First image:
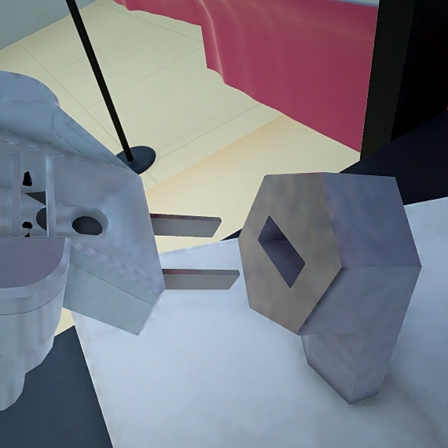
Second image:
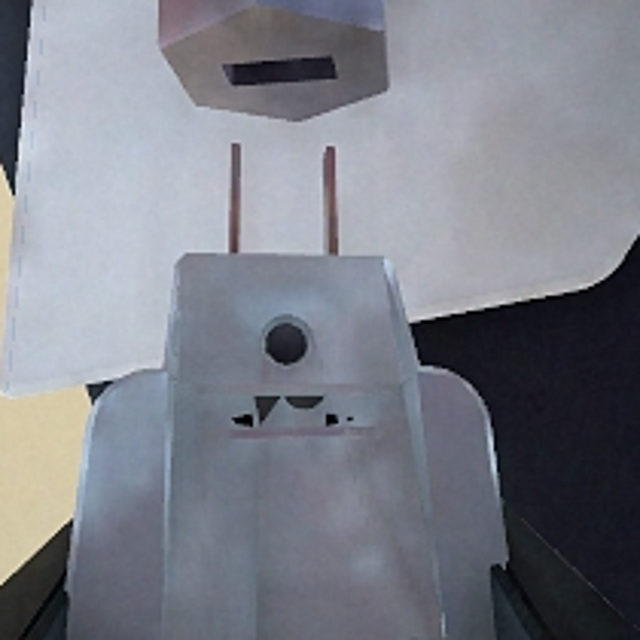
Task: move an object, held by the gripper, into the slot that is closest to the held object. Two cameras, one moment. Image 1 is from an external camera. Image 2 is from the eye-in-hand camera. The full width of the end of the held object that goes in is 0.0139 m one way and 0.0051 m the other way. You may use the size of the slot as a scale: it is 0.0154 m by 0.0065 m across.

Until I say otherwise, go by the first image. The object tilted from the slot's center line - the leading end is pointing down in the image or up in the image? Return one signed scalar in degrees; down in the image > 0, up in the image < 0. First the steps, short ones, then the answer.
Leading end at (225, 252)
30 mm back along its center line: (66, 248)
If it were straight, that would be at (66, 252)
The difference has a component of 4.1 px up in the image
At about 5.87 px/mm, that's 4.1 / 5.87 = 0.7 mm
Its back end leans asin(0.7 / 30) = 1° that way, so its leading end points down in the image
Answer: 1
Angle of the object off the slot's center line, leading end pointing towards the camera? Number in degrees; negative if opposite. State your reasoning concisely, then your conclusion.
If it were straight, the object would be seen about 63° from end-on
It's seen about 61° from end-on
Its back end leans 63 - 61 = 2° closer to the camera, so its leading end points farther from the camera
Answer: -2
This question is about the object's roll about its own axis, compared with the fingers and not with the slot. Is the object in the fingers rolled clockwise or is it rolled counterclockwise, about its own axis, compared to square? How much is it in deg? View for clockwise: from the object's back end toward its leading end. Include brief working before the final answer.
Across its leading end, its midline runs from (215, 225) to (235, 283)
Square in the fingers, that would run from (214, 227) to (236, 281)
So it's rolled about 5° clockwise
Answer: clockwise, 5°
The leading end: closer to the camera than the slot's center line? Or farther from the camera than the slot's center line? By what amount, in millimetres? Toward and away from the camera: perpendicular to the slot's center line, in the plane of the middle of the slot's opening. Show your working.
The first image: leading end at (225, 252), slot at (279, 250)
The second image: leading end at (282, 151), slot at (280, 71)
Let g be the gap along the axis, d the offset away from the first image's camera, and s the offset downward in the first image
s ≈ 0.5 mm
In the first image it looks 9.8 mm out along the axis: 0.82 g + 0.57 d = 9.8
In the second image it looks 0.2 mm across the axis (right is positive): -0.66 d + 0.75 s = 0.2
Solving: g = 11.8 mm, d = 0.3 mm
Answer: farther, 0.3 mm
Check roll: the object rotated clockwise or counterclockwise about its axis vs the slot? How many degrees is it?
clockwise, 13°
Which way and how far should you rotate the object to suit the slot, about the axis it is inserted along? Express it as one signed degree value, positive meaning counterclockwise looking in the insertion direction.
+13°
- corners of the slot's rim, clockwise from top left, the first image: (269, 214), (305, 263), (290, 289), (257, 239)
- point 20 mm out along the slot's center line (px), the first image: (185, 249)
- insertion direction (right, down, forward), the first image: [0.96, -0.02, 0.27]
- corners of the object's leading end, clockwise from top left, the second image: (230, 142), (335, 145), (331, 160), (230, 158)
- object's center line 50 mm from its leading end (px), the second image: (284, 546)
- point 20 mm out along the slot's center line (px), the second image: (281, 208)
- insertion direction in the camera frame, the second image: [-0.03, -0.96, 0.27]
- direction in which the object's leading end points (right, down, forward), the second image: [-0.02, -0.95, 0.30]
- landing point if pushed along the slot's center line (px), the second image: (281, 73)
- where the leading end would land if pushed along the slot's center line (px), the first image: (278, 252)
